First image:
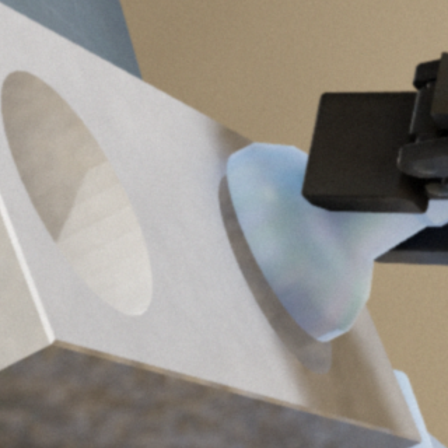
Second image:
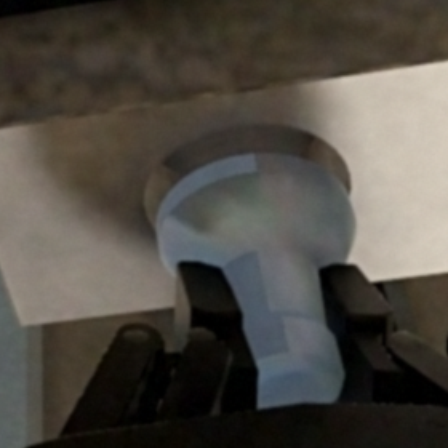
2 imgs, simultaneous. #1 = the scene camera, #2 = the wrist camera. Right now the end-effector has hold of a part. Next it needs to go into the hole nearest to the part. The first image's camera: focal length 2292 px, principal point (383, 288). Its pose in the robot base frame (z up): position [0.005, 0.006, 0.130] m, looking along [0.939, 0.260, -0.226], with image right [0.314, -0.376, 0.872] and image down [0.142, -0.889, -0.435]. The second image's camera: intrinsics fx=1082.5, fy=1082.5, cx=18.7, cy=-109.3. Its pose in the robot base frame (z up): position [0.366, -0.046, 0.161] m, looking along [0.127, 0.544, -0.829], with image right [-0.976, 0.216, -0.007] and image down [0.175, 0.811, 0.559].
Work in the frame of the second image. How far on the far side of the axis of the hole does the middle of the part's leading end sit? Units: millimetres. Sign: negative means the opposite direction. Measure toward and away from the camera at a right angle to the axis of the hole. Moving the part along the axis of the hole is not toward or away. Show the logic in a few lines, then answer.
The second image: leading end at (253, 220), hole at (247, 195)
The first image: leading end at (281, 246), hole at (276, 274)
Let g be the gap along the axis, d the offset away from the second image's camera, and s the offset to the right in the second image
s ≈ 0.2 mm
In the second image it looks 4.4 mm out along the axis: 0.77 g + 0.64 d = 4.4
In the first image it looks -3.7 mm across the axis (down is positive): -0.97 d - 0.26 s = -3.7
Solving: g = 2.6 mm, d = 3.8 mm
=> 3.8
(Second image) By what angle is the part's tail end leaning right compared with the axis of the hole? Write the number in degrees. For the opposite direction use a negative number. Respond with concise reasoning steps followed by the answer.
Leading end at (253, 220)
30 mm back along its center line: (286, 373)
If it were straight, that would be at (285, 374)
The difference has a component of 0.7 px right
At about 6.4 px/mm, that's 0.7 / 6.4 = 0.1 mm
Its tail end leans asin(0.1 / 30) = 0° that way
=> 0
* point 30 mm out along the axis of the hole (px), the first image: (433, 194)
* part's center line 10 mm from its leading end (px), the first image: (332, 220)
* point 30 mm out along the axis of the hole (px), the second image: (278, 345)
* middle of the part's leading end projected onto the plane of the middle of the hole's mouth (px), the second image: (250, 209)
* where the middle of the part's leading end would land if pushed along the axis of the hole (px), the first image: (267, 253)
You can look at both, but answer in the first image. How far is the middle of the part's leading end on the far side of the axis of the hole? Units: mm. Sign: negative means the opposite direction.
0.8
